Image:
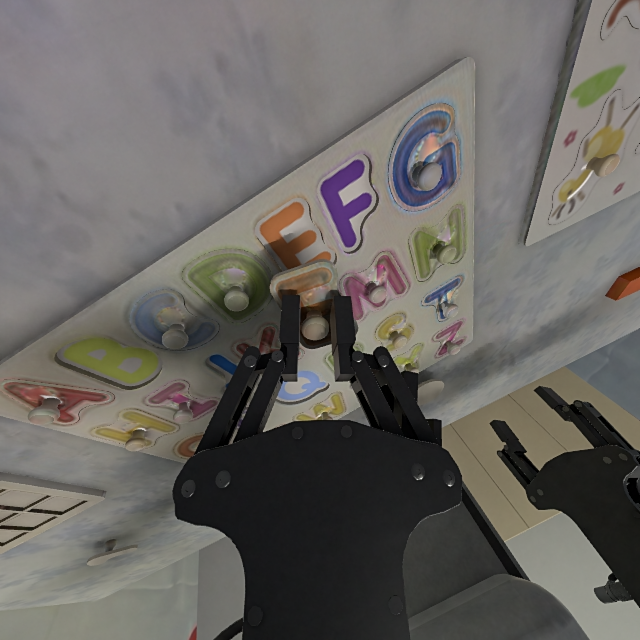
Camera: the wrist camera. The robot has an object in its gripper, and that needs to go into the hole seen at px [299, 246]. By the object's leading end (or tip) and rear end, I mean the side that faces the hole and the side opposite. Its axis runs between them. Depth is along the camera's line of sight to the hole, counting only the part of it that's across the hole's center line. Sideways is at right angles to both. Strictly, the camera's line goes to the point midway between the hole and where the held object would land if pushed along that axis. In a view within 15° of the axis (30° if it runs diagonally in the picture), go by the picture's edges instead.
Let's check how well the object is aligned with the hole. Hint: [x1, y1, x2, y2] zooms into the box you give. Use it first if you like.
[160, 150, 410, 400]
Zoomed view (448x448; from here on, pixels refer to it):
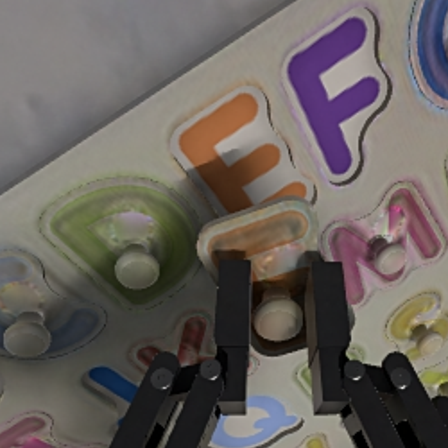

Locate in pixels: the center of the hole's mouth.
[250, 173]

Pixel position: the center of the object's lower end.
[281, 281]

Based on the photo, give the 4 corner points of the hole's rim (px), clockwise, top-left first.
[158, 140], [254, 71], [324, 200], [246, 252]

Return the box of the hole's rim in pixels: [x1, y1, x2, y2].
[158, 71, 324, 252]

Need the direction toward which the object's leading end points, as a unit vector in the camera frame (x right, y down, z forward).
[-0.06, -0.60, 0.80]

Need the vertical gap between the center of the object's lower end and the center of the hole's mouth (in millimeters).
35.6

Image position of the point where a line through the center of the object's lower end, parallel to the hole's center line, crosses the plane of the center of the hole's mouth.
[247, 218]

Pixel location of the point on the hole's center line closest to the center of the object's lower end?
[287, 231]

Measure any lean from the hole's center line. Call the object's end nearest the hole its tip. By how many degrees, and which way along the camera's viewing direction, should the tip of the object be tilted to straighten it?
9° toward the camera

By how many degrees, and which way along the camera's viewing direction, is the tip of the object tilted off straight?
9° away from the camera

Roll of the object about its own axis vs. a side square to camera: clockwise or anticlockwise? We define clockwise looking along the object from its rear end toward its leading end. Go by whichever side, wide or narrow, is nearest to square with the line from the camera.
Anticlockwise

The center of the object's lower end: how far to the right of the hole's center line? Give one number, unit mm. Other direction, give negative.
-7.8

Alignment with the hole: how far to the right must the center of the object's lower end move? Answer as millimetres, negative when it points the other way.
7.8

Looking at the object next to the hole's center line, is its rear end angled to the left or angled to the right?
Left

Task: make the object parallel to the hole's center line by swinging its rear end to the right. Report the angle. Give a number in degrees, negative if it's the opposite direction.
12

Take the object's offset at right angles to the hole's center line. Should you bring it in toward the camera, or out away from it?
In toward the camera

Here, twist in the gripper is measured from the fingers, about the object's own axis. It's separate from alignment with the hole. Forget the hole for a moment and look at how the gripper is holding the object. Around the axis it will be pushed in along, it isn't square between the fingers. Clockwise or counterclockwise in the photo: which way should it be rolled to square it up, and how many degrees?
clockwise, 23 degrees

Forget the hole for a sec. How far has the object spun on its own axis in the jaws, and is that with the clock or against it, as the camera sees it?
23 degrees against the clock

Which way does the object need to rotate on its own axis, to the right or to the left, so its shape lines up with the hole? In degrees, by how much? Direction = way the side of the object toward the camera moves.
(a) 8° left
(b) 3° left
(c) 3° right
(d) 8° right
a

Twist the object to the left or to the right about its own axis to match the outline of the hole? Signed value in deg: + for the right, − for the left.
-8
